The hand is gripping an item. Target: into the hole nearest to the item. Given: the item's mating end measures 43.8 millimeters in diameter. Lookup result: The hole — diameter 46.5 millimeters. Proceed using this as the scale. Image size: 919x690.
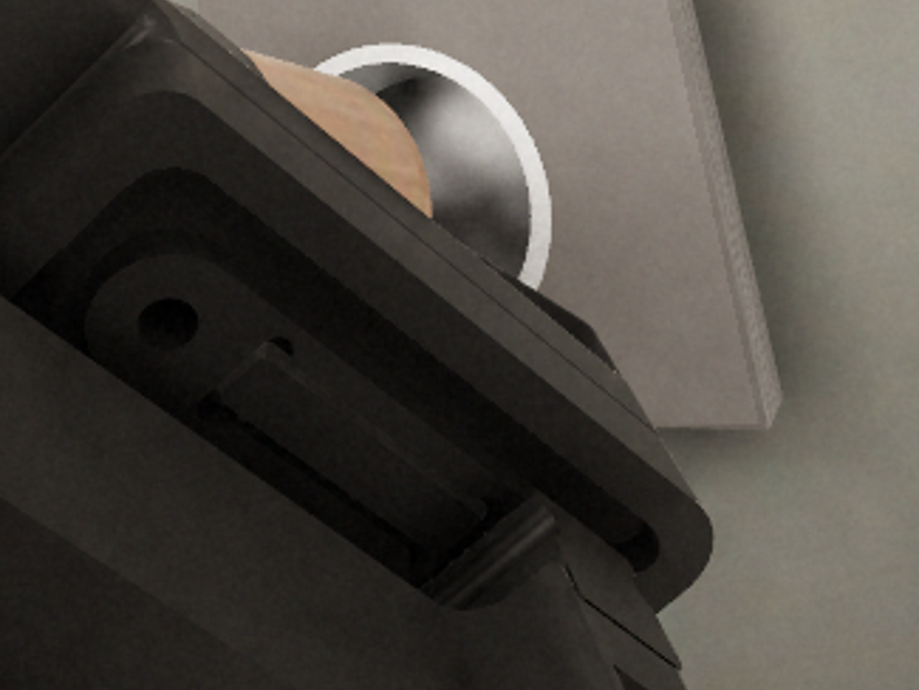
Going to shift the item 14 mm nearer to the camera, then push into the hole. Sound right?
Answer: Yes. It's already straight, so go ahead.
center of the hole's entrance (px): x=392, y=201
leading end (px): x=310, y=201
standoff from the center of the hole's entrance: 2 mm
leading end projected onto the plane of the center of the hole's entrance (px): x=313, y=201
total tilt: 1°
